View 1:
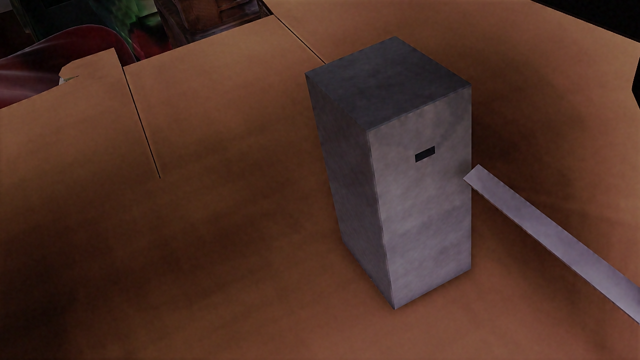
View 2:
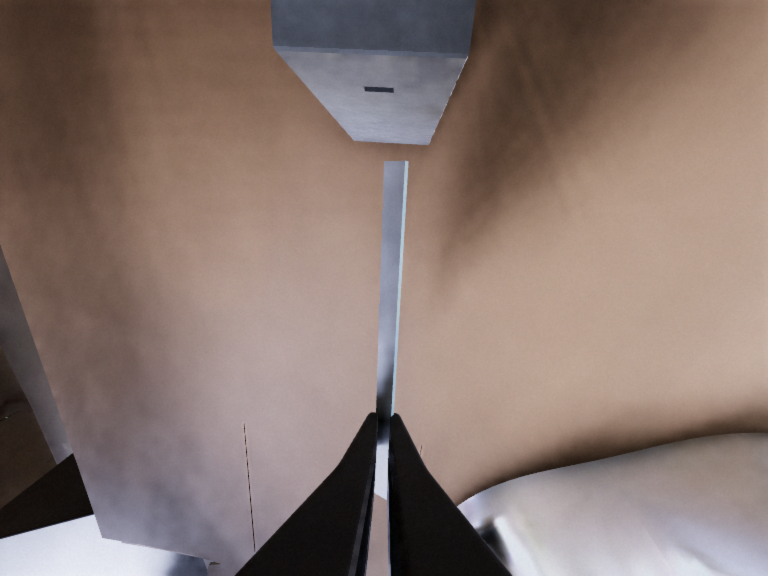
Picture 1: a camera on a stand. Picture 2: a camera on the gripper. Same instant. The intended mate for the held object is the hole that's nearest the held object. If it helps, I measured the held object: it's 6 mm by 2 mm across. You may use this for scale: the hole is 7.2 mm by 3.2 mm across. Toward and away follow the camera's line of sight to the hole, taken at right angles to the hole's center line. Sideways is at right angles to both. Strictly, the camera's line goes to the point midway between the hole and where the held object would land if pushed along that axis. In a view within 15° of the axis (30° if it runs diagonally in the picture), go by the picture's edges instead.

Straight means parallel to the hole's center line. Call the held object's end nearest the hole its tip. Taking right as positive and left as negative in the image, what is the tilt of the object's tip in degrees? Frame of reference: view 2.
-1.6°
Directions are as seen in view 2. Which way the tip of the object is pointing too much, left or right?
It points too much to the left.
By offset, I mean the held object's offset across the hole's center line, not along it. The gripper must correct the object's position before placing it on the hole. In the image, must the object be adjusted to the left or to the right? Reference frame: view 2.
To the left
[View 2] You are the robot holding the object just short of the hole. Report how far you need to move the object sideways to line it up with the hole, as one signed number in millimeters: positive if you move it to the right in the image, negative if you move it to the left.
-5 mm
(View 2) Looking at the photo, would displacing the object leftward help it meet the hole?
Yes
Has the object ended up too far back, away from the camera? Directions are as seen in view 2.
No
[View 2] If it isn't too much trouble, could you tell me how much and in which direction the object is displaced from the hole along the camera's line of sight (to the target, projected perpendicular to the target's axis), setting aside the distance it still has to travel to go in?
1 mm toward the camera
